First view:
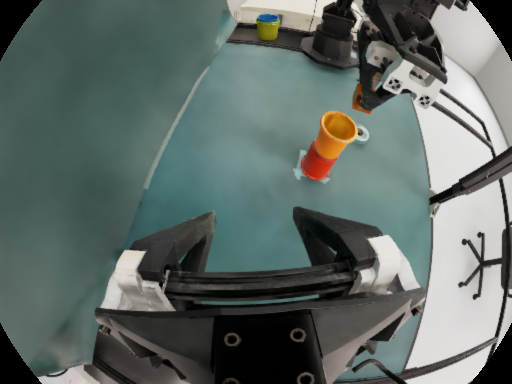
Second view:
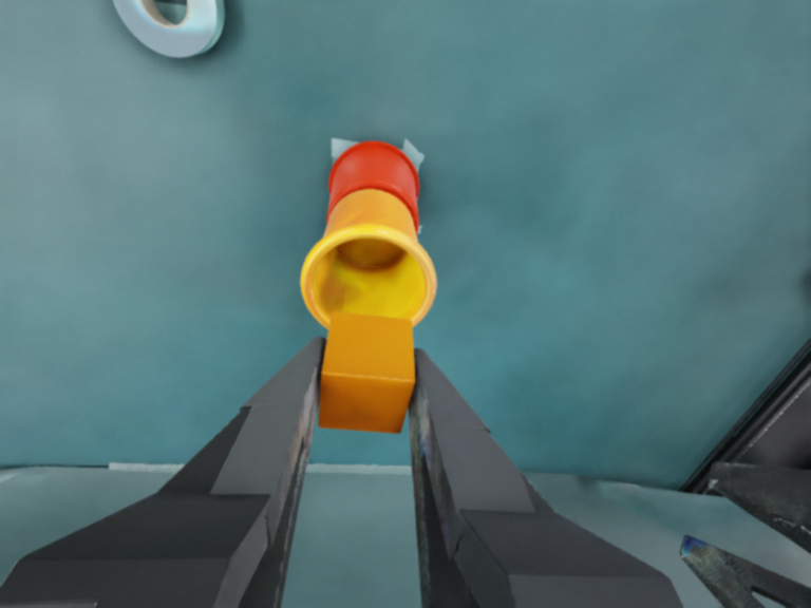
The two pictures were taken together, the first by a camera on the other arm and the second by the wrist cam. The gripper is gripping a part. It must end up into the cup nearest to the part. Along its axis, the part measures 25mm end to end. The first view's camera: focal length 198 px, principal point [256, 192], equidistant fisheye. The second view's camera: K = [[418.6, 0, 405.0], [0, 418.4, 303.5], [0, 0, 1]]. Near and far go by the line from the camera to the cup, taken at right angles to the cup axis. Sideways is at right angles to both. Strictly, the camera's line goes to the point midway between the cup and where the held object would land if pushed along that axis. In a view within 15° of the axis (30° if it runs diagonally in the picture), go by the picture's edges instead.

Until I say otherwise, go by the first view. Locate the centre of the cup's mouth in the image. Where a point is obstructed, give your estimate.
[339, 125]
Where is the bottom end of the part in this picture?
[361, 105]
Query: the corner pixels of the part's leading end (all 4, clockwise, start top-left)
[352, 96], [369, 102], [370, 114], [352, 108]
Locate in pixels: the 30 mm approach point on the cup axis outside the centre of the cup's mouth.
[347, 112]
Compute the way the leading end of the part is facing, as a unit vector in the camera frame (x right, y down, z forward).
[0.08, 0.36, 0.93]
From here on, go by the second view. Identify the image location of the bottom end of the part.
[368, 342]
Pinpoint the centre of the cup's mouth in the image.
[368, 291]
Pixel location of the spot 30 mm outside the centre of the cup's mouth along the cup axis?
[367, 334]
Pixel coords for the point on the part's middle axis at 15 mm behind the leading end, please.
[365, 378]
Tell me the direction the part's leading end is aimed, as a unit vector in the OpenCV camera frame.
[-0.02, -0.64, 0.77]
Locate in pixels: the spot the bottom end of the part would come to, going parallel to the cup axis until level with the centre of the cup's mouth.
[370, 266]
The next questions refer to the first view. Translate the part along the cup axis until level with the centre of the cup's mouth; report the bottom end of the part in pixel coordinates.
[347, 127]
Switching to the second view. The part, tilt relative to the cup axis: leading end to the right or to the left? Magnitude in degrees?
1° right
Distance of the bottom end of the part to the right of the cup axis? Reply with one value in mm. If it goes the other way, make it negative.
0.5
